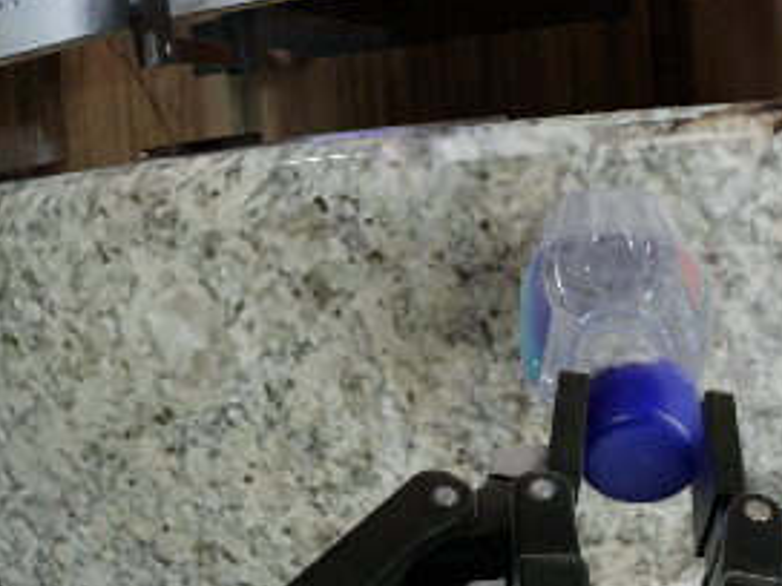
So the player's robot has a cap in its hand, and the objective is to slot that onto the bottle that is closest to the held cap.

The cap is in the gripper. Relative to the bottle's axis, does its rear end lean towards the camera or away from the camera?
Away
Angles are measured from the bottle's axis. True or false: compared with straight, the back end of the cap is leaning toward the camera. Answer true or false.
false
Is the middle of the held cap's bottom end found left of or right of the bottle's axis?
Right
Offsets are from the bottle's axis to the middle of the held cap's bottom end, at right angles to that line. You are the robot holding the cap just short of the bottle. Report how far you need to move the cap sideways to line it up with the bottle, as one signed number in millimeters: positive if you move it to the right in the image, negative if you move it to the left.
-4.4 mm
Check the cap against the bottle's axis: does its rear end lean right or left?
Left
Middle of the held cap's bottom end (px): x=639, y=402
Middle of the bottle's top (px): x=620, y=383
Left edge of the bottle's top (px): x=572, y=388
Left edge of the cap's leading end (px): x=578, y=406
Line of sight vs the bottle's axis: 21°
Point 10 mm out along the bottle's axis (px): x=621, y=397
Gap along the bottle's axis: 12.7 mm
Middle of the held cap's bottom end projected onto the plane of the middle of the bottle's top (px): x=636, y=385
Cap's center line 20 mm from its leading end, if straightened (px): x=643, y=435
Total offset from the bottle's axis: 4.5 mm
